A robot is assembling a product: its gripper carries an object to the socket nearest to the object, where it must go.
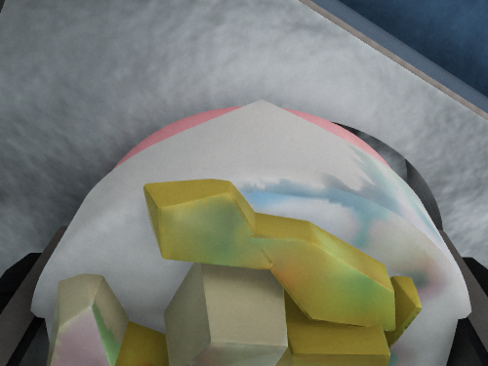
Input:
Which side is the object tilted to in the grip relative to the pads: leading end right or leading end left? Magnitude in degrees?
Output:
0.2° left
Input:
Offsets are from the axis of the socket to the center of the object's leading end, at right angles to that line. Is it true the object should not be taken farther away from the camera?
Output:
No
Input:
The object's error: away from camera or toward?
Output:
Toward the camera.
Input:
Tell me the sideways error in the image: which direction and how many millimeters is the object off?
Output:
Left, 6.1 mm
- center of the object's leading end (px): [253, 248]
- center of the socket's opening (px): [281, 263]
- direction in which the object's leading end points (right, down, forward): [-0.02, -0.43, 0.90]
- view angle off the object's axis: 39.6°
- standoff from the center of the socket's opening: 0.9 mm
